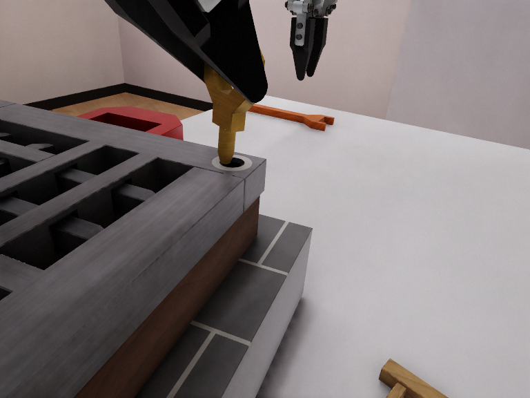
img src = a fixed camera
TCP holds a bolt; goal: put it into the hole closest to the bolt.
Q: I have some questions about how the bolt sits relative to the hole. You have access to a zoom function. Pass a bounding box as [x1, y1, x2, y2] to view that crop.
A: [170, 70, 290, 190]
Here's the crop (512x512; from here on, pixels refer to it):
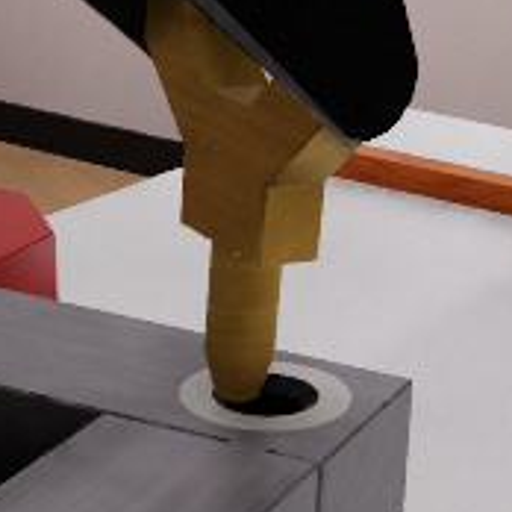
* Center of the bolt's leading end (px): [235, 395]
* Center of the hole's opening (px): [265, 394]
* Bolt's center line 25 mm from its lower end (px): [258, 102]
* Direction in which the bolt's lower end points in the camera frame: [-0.12, 0.88, 0.45]
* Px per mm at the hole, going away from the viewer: 4.6
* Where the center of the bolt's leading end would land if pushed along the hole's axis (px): [235, 403]
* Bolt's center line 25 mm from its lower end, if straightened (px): [240, 103]
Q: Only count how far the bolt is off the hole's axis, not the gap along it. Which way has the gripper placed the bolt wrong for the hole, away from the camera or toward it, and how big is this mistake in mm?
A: Toward the camera, 2.0 mm.
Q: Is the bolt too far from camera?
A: No
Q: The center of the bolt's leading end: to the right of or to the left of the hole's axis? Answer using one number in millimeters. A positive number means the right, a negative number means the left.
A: -2.6
